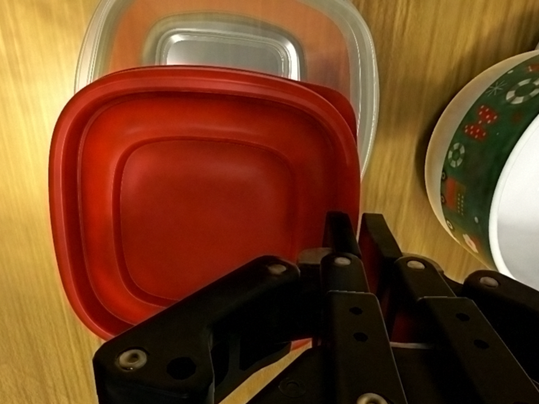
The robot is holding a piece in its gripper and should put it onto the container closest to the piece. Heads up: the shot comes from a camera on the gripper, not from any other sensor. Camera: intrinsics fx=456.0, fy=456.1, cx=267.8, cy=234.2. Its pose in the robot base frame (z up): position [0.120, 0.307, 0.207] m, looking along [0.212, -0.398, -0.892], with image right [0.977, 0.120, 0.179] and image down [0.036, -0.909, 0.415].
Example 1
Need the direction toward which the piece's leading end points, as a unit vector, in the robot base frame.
[0.16, -0.04, -0.99]

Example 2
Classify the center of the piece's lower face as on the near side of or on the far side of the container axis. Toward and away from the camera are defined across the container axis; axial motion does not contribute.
Far side

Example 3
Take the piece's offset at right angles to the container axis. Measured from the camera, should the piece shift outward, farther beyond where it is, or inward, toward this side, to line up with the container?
Inward

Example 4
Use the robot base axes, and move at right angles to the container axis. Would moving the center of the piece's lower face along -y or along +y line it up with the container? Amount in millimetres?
+y, 31.3 mm

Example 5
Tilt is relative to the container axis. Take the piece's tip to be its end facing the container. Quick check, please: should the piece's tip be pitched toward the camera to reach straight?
Yes

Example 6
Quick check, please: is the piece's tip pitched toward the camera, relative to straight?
No

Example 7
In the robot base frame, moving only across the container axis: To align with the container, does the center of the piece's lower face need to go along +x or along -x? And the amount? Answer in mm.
+x, 8.2 mm

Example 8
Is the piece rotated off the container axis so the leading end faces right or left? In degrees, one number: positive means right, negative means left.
8.0

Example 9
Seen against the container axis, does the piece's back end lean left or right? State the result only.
Left

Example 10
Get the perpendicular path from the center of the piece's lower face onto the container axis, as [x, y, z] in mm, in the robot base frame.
[8.2, 31.3, 0.0]
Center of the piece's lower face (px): [212, 218]
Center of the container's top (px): [238, 134]
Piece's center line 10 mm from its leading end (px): [210, 227]
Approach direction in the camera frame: [-0.18, -0.41, 0.89]
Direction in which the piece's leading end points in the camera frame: [-0.02, -0.37, 0.93]
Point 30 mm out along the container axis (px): [249, 154]

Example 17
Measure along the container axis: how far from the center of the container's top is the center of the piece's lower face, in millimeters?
Unclear from nearly end-on: probably 0 to 18 mm. A side view would settle it.
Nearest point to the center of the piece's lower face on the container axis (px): [241, 140]
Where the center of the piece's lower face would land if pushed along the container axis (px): [211, 209]
